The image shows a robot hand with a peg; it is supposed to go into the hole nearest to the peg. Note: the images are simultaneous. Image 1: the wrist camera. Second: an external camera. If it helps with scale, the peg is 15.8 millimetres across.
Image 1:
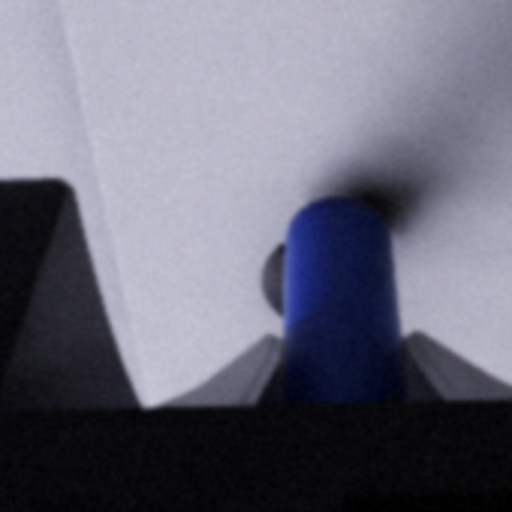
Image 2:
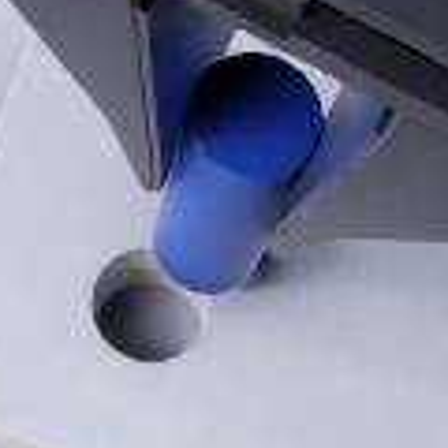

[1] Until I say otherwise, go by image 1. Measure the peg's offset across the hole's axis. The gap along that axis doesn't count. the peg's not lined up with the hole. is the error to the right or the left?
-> to the right
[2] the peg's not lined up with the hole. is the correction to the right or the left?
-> to the left
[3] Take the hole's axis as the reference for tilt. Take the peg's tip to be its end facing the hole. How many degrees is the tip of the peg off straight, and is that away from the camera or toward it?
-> 3°, toward the camera
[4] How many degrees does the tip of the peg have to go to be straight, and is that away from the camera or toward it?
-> 3°, away from the camera
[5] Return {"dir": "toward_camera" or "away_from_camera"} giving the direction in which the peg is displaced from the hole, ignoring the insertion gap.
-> {"dir": "toward_camera"}
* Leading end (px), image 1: (338, 238)
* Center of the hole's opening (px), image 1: (316, 283)
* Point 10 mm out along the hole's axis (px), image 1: (310, 325)
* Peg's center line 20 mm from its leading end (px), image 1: (342, 334)
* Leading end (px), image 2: (206, 240)
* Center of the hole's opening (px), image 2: (150, 304)
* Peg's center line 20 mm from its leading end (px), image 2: (224, 196)
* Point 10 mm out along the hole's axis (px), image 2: (151, 278)
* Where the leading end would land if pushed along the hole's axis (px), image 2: (205, 251)
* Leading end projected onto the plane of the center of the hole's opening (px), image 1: (339, 223)
